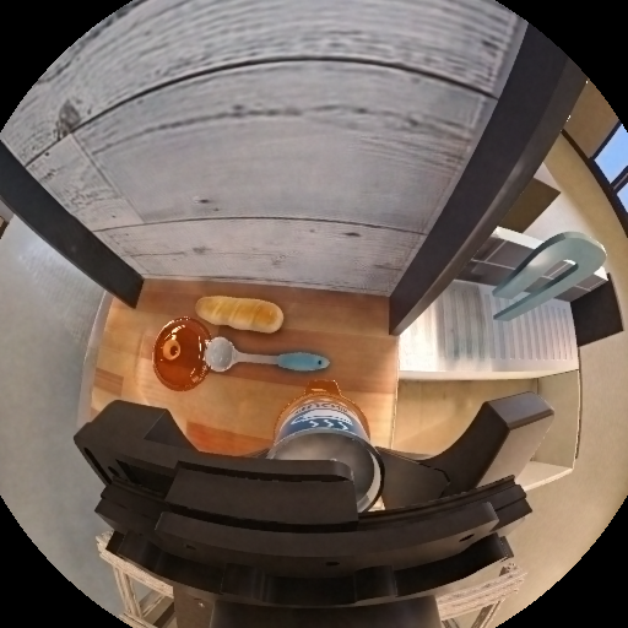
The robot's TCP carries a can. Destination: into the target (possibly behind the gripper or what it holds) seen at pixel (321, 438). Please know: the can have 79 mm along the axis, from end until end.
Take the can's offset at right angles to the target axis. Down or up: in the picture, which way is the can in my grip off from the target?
up
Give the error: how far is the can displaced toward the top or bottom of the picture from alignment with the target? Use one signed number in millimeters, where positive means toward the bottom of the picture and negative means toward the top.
-6 mm
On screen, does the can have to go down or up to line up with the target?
Down
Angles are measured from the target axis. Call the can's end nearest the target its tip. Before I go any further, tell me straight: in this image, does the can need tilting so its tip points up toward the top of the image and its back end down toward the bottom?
No
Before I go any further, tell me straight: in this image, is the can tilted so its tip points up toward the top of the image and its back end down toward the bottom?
Yes
